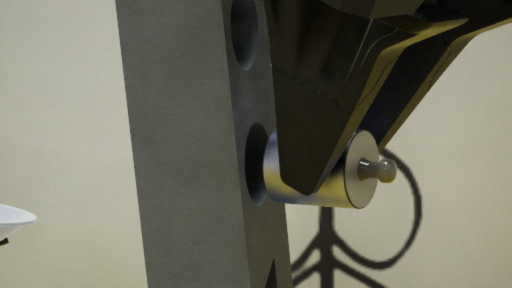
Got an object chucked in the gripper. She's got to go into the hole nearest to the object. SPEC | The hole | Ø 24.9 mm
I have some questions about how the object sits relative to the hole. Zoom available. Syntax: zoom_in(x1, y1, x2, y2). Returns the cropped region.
zoom_in(190, 48, 430, 288)
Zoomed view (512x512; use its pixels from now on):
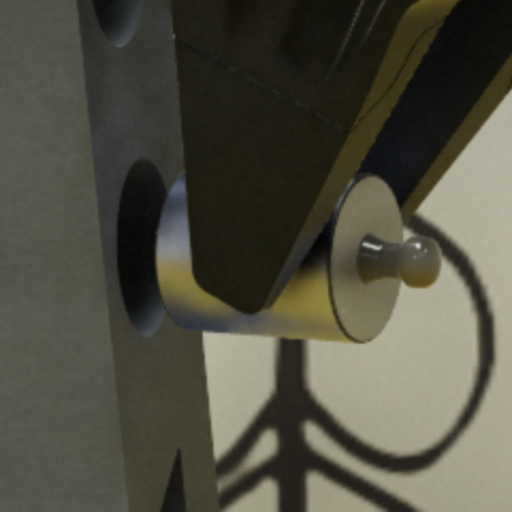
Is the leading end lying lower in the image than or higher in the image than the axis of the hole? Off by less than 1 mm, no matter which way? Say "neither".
neither
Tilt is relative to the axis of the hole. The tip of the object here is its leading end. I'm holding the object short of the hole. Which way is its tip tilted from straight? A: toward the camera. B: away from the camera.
B
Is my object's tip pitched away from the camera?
Yes.
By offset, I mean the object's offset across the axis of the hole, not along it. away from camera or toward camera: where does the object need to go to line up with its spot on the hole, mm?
away from camera, 2 mm
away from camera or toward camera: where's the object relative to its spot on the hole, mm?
toward camera, 2 mm
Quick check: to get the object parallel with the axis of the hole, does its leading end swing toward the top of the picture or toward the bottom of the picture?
Down
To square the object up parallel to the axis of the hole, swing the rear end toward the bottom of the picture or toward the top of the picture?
Up
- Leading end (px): [194, 247]
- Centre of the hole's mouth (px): [145, 247]
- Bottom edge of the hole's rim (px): [147, 336]
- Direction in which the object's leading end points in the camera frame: [-0.87, -0.05, 0.49]
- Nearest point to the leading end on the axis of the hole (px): [197, 246]
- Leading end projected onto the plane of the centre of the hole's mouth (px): [142, 248]
